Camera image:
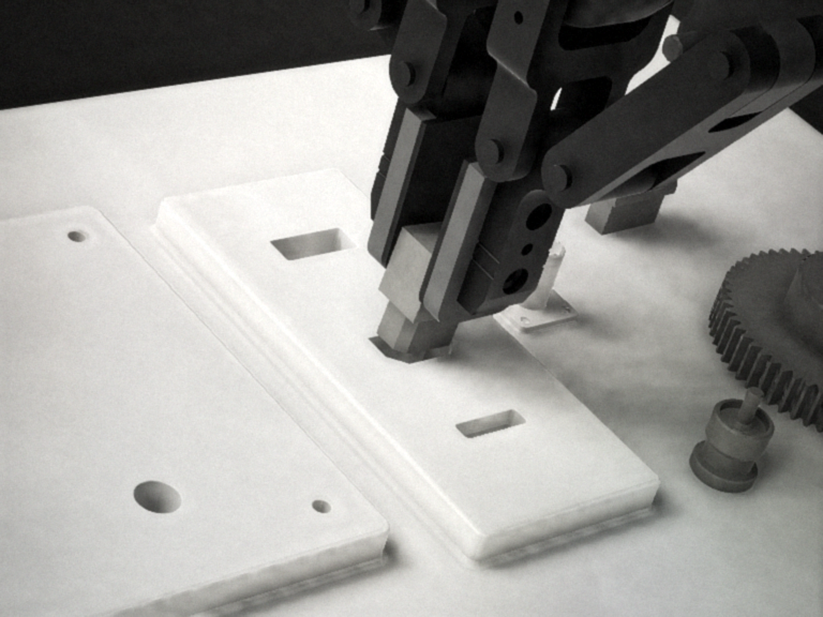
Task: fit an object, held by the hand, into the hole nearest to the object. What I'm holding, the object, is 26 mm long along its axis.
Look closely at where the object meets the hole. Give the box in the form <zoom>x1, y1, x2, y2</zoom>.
<zoom>340, 280, 490, 430</zoom>
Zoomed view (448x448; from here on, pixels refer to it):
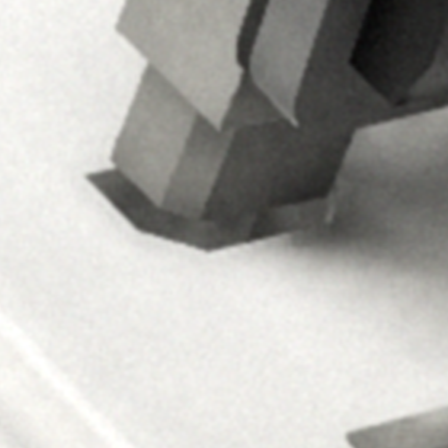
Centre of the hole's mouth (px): (228, 191)
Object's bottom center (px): (228, 175)
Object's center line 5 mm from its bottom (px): (252, 119)
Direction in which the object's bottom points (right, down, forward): [-0.33, 0.80, 0.50]
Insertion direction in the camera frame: [-0.26, 0.79, 0.55]
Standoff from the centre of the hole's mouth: 1.2 mm
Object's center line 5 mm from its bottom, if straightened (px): (247, 119)
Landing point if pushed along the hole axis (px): (224, 189)
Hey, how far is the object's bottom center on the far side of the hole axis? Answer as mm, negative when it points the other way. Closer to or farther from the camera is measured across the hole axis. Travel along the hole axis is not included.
+0.1
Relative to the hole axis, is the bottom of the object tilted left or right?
Left
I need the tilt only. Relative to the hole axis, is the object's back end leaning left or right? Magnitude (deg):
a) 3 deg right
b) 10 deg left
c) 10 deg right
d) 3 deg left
a
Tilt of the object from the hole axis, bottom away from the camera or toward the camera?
Toward
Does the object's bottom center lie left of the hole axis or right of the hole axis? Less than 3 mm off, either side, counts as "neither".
neither
